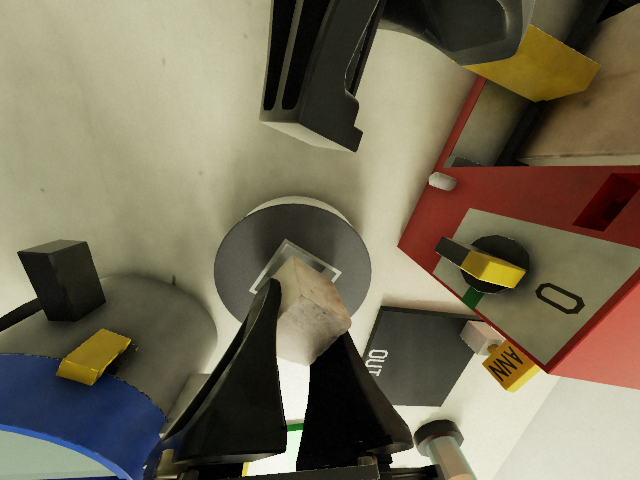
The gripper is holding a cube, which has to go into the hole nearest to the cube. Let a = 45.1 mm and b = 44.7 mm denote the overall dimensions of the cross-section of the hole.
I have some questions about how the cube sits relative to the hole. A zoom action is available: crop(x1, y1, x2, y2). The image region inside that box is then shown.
crop(220, 200, 400, 380)
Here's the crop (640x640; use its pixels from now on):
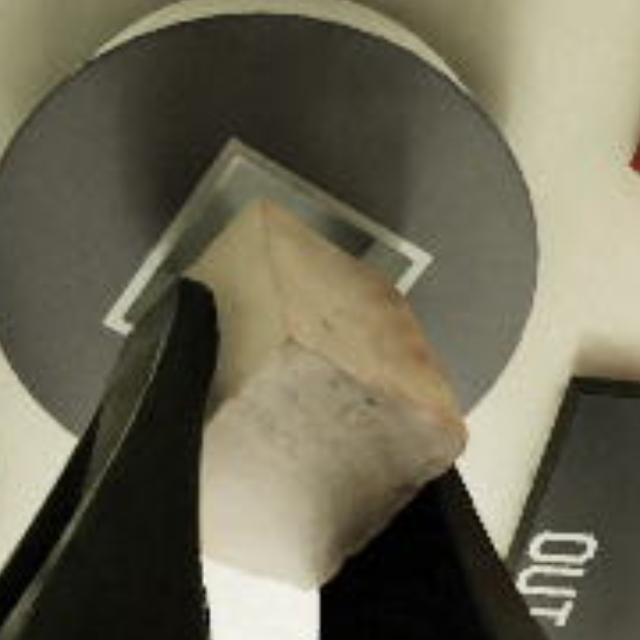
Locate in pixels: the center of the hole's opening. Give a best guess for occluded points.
(268, 290)
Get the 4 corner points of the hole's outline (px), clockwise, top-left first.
(232, 153), (416, 260), (298, 407), (120, 320)
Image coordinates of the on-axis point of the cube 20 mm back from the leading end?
(280, 384)
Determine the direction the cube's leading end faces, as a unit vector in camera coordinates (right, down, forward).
[-0.23, -0.40, 0.89]
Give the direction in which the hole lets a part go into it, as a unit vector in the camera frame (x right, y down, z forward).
[-0.08, -0.35, 0.93]
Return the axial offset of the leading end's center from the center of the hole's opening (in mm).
8.0
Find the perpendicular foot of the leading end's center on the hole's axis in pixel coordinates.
(266, 312)
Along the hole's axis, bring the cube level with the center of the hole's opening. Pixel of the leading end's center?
(269, 289)
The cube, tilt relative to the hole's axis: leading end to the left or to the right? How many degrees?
9 degrees left
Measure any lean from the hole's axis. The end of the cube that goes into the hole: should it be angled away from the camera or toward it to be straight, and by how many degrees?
Away from the camera, 3°
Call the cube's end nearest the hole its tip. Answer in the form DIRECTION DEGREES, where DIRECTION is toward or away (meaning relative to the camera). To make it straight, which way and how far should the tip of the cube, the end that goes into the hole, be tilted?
away 3
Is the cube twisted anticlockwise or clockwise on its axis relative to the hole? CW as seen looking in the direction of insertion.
Clockwise
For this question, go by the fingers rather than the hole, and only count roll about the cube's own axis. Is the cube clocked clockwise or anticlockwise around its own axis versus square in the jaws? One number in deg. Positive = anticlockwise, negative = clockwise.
-6
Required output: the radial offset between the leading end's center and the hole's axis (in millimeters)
0.2
